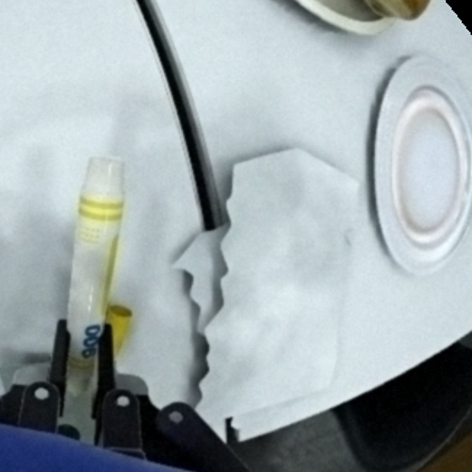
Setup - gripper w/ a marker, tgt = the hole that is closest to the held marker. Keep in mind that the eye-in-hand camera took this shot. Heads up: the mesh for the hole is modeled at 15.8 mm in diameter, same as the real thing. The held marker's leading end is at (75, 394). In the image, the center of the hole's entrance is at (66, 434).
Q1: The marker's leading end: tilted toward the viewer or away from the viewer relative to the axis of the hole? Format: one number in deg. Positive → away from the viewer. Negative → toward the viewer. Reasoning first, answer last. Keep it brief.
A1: Leading end at (75, 394)
50 mm back along its center line: (86, 314)
If it were straight, that would be at (96, 308)
The difference has a component of 6.5 px toward the viewer
At about 1.19 px/mm, that's 6.5 / 1.19 = 5.5 mm
Its back end leans asin(5.5 / 50) = 6° that way, so its leading end points away from the viewer
Answer: +6
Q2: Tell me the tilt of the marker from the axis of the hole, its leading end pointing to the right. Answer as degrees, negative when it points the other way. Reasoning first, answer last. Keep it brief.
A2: Leading end at (75, 394)
50 mm back along its center line: (86, 314)
If it were straight, that would be at (96, 308)
The difference has a component of 8.3 px to the left
At about 2.45 px/mm, that's 8.3 / 2.45 = 3.4 mm
Its back end leans asin(3.4 / 50) = 4° that way, so its leading end points to the right
Answer: +4
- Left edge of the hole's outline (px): (52, 431)
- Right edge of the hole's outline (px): (80, 438)
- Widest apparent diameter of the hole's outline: 28 px
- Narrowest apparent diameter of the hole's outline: 21 px
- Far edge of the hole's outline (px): (69, 424)
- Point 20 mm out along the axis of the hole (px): (72, 411)
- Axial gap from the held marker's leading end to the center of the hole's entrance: 31.6 mm
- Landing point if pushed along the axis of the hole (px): (65, 433)
